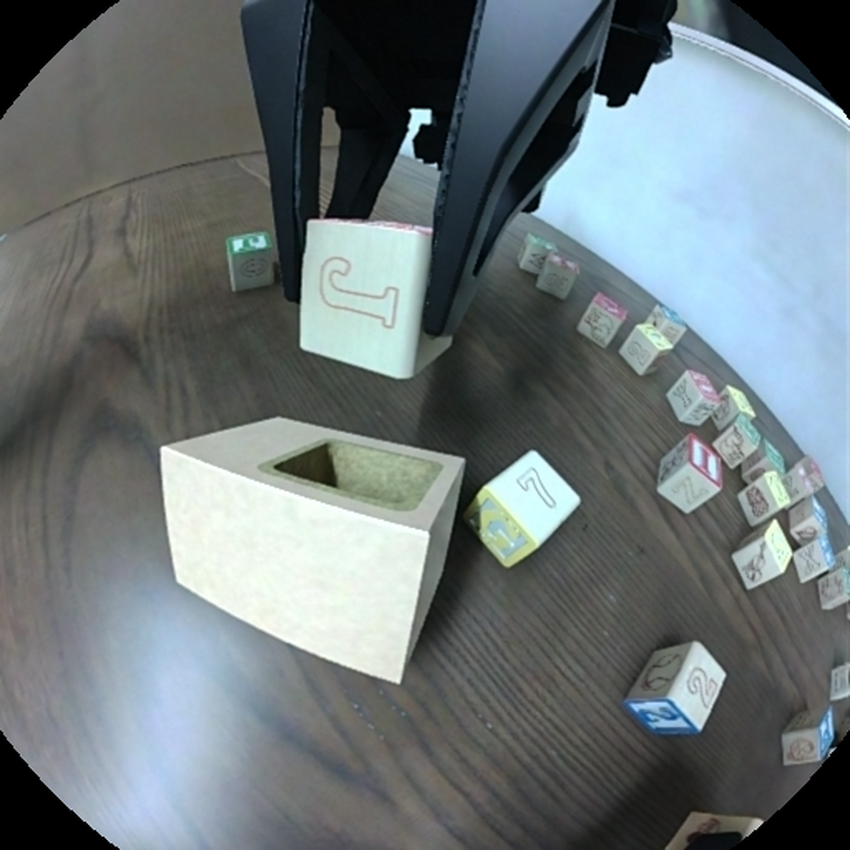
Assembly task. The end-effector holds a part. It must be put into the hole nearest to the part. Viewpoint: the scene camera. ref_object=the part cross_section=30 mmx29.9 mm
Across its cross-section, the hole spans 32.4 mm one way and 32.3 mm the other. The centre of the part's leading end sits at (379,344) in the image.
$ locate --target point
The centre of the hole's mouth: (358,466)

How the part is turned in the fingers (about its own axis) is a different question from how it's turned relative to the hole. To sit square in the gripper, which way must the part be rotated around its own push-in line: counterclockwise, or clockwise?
It must be rotated counterclockwise, by 5 degrees.
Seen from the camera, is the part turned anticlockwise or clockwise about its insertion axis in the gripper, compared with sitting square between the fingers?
Clockwise
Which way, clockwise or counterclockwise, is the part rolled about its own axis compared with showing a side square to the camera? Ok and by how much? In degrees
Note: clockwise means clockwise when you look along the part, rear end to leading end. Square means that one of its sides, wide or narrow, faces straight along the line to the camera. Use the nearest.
27 deg clockwise
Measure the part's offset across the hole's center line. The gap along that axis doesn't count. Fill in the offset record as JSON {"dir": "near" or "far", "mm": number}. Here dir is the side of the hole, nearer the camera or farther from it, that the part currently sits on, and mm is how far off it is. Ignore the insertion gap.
{"dir": "far", "mm": 6.7}
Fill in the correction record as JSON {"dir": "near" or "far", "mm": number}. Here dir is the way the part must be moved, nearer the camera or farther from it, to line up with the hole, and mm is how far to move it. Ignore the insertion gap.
{"dir": "near", "mm": 6.7}
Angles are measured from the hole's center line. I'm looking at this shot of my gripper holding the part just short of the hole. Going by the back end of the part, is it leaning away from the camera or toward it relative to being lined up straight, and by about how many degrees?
Toward the camera, 21°
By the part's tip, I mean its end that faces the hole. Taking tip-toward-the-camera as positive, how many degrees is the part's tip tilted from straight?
-21 degrees
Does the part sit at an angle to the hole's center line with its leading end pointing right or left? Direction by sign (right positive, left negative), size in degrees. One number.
3
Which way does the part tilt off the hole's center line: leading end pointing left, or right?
right
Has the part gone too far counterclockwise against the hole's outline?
No
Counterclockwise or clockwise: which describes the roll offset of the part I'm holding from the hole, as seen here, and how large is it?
Clockwise, 6°.
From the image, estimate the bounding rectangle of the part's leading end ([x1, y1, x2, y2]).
[295, 319, 453, 383]
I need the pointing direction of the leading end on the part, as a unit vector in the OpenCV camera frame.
[-0.15, 0.83, 0.54]
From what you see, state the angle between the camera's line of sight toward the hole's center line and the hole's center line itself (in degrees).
71
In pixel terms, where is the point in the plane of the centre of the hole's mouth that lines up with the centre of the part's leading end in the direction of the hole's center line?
(363,458)
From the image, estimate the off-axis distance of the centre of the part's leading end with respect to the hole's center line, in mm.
6.8
